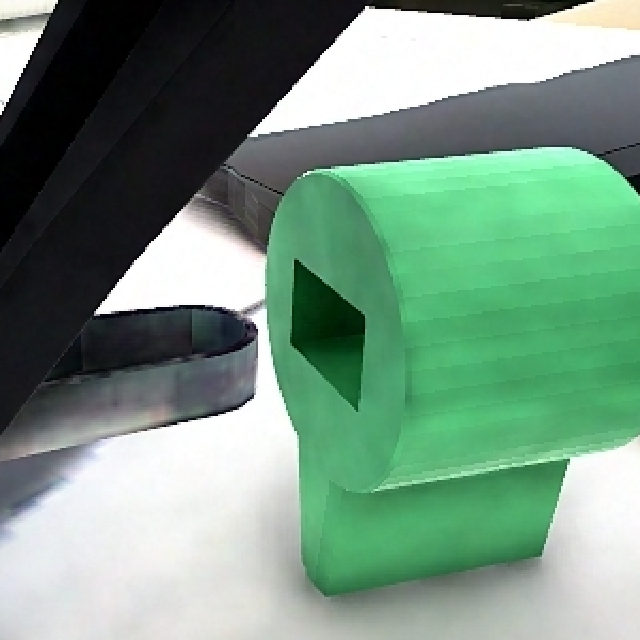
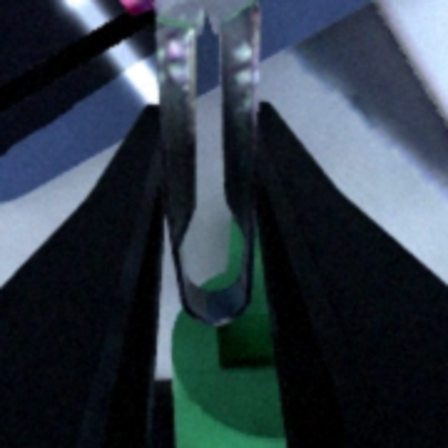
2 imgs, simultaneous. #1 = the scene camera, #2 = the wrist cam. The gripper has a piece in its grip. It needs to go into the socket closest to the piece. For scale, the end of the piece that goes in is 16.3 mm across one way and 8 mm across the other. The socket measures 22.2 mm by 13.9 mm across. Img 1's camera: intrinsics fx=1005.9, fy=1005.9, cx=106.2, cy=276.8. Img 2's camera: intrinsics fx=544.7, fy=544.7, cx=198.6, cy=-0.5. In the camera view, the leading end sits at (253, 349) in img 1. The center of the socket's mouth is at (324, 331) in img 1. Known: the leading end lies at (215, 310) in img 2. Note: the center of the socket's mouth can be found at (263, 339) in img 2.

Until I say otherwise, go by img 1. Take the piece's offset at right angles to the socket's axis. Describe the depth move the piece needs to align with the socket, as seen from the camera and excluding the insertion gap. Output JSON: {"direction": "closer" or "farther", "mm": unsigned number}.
{"direction": "farther", "mm": 12.5}
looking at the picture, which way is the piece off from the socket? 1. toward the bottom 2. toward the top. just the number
1
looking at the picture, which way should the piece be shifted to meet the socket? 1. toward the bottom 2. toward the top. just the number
2
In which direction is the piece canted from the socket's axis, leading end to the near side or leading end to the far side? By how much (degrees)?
0 deg
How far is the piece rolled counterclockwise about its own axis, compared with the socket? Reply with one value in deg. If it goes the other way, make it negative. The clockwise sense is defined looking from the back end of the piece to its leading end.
0
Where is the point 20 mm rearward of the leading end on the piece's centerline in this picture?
(97, 371)
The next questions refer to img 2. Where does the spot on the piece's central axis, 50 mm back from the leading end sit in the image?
(211, 116)
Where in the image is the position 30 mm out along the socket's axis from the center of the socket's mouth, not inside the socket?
(265, 240)
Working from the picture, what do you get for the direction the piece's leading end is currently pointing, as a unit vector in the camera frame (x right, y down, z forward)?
[0.03, 0.94, 0.33]
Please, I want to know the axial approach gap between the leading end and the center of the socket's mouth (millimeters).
15.3 mm
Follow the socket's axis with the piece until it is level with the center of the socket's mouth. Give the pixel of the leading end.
(216, 359)
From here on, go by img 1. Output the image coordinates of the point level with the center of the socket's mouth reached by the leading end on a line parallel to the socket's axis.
(366, 334)
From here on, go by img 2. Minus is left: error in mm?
-11.1 mm
